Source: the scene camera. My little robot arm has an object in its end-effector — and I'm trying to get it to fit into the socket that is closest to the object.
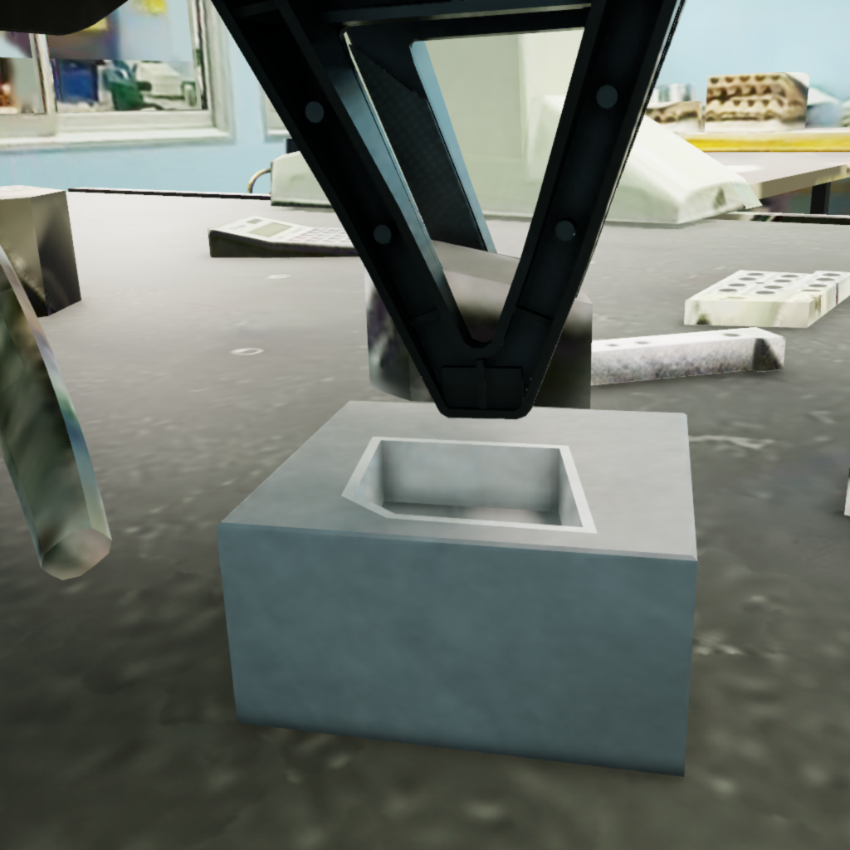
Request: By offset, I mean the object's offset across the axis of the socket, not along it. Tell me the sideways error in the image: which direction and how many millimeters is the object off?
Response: Right, 2.2 mm
